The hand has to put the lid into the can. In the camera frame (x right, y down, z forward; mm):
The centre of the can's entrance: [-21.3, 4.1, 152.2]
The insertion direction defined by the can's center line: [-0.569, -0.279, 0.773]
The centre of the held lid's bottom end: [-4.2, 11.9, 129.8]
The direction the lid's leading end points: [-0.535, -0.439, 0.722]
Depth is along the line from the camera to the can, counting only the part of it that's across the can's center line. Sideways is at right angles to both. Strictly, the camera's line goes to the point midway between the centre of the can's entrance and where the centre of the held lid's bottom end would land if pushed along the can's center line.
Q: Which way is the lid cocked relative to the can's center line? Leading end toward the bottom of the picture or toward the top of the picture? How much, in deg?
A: up, 9°
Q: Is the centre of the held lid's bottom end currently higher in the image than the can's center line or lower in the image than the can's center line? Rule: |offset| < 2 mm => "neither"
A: neither
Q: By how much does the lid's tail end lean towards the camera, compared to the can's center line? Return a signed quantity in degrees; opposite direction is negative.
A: -5
